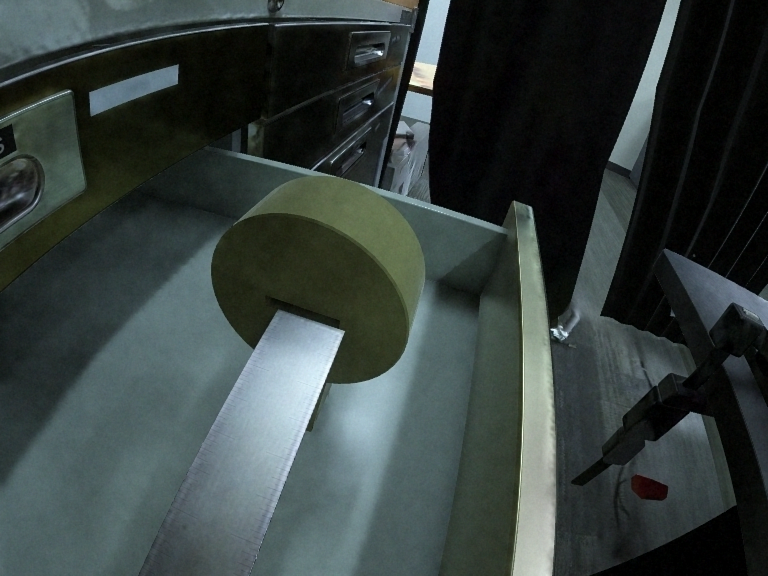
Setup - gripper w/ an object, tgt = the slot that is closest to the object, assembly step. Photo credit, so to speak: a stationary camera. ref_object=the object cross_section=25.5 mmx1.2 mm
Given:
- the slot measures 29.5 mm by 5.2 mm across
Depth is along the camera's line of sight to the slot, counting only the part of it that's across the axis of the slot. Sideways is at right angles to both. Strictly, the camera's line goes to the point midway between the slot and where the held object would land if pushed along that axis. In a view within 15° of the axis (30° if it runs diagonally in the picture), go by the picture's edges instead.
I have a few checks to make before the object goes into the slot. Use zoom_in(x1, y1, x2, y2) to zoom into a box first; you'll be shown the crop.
zoom_in(10, 176, 410, 576)
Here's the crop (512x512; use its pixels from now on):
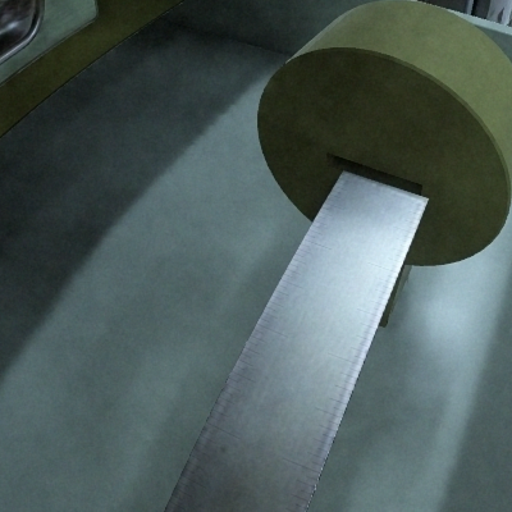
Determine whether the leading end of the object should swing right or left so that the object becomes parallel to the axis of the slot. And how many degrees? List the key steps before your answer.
Leading end at [385, 185]
50 mm back along its center line: [309, 342]
If it were straight, that would be at [300, 335]
The difference has a component of 11.2 px right
At about 4.63 px/mm, that's 11.2 / 4.63 = 2.4 mm
Its rear end leans asin(2.4 / 50) = 3° that way, so its leading end points left
Answer: 3 degrees right
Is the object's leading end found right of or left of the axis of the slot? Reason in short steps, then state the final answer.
Leading end at [385, 185], slot at [372, 174]
Gap along the axis ≈ 3.4 mm
Pushed straight in, it lands at [390, 177]
Its miss has a component of 16.0 px right
Scale that way ≈ 3.54 px/mm
Offset = 16.0 / 3.54 = 4.5 mm
Answer: Right
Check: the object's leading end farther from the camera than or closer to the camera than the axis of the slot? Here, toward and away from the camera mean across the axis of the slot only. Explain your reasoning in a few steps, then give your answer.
Leading end at [385, 185], slot at [372, 174]
Gap along the axis ≈ 3.4 mm
Pushed straight in, it lands at [390, 177]
Its miss has a component of 6.8 px closer to the camera
Scale that way ≈ 2.35 px/mm
Offset = 6.8 / 2.35 = 2.9 mm
Answer: Closer
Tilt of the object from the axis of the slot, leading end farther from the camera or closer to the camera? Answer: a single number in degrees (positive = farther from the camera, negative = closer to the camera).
-2
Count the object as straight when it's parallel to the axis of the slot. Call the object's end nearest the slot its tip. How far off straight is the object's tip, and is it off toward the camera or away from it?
2°, toward the camera
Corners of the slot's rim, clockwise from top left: [326, 152], [422, 184], [420, 197], [327, 165]
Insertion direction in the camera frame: [0.25, -0.59, 0.77]
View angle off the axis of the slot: 49 degrees
